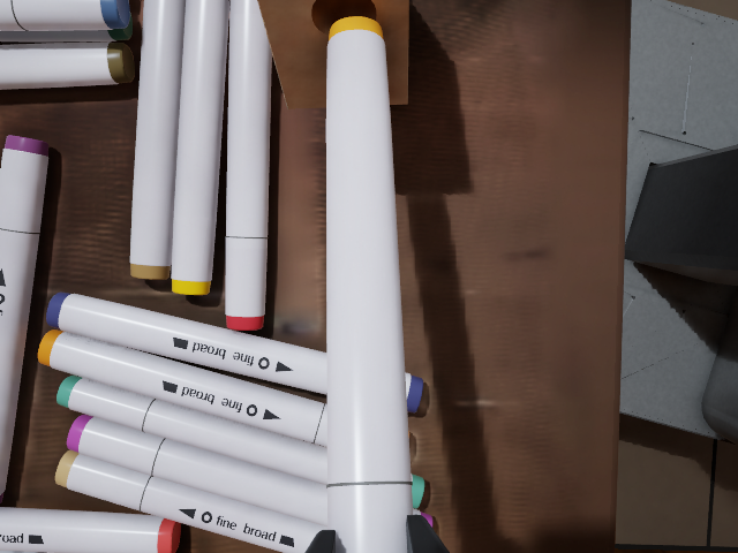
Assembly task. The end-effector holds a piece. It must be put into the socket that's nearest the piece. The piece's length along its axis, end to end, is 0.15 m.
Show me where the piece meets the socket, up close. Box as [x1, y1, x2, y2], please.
[220, 0, 450, 230]
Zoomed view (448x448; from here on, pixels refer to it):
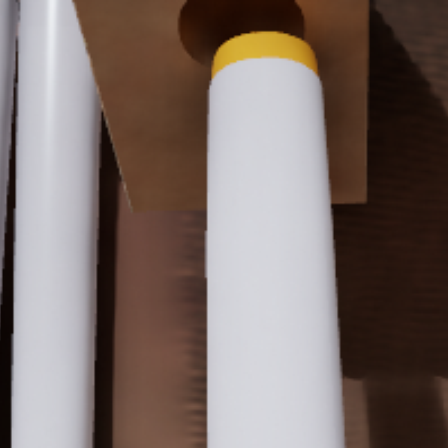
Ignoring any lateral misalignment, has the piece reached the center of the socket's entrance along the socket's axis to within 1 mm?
Yes
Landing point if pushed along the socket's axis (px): (264, 60)
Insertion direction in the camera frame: [-0.01, -0.92, 0.39]
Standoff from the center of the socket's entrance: 0.7 mm
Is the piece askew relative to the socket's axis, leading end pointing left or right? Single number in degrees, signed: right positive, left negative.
-1
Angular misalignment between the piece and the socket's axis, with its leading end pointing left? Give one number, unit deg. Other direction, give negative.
1
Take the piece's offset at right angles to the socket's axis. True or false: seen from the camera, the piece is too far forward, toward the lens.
False
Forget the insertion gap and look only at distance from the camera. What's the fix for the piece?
Move it toward the camera.
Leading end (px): (264, 64)
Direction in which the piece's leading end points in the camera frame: [-0.03, -0.92, 0.39]
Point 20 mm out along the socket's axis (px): (240, 147)
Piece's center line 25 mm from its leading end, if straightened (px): (264, 210)
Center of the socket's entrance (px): (241, 30)
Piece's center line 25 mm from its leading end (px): (268, 211)
